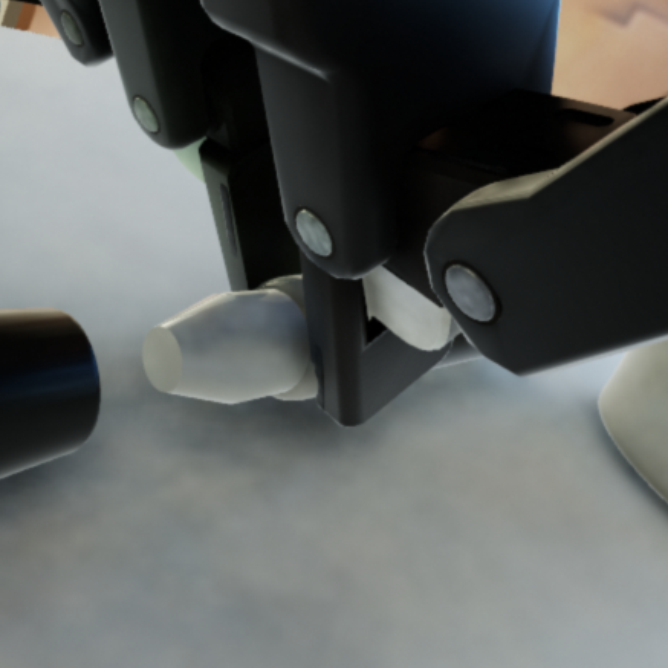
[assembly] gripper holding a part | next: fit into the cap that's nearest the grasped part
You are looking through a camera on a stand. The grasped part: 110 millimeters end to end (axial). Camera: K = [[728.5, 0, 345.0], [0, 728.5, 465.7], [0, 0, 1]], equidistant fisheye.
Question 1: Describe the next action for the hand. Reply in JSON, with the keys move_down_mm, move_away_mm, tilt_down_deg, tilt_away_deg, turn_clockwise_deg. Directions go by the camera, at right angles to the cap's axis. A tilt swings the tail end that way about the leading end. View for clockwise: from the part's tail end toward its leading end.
{"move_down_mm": 0.3, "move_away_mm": 0.3, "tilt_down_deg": 0, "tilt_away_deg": 4, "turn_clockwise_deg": 0}
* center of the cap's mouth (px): (59, 380)
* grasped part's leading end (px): (161, 359)
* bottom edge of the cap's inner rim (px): (71, 447)
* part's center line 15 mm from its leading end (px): (252, 344)
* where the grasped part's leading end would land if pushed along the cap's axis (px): (60, 377)
